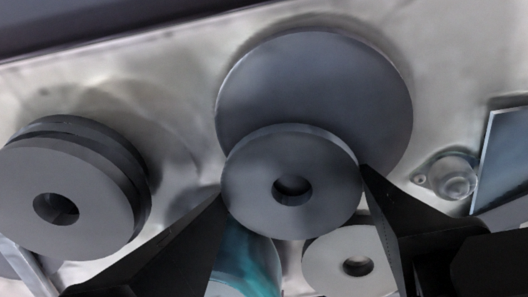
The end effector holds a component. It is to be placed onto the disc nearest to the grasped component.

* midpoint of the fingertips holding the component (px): [294, 182]
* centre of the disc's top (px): [314, 128]
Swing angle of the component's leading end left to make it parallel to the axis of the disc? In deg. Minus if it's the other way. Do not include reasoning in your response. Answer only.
-1
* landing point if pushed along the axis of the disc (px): [292, 179]
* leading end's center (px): [292, 181]
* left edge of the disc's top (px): [214, 122]
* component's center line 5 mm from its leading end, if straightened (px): [292, 187]
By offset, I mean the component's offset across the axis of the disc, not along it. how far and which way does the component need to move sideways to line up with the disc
10 mm right
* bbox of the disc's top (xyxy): [214, 32, 411, 202]
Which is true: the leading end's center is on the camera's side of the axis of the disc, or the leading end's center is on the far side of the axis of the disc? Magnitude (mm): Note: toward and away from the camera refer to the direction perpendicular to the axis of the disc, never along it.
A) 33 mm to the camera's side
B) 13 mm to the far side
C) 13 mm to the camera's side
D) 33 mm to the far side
D
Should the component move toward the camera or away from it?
toward
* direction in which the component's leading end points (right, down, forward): [-0.02, -0.46, 0.89]
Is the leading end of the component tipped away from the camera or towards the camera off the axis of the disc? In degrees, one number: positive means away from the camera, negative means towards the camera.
-1
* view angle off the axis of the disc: 31°
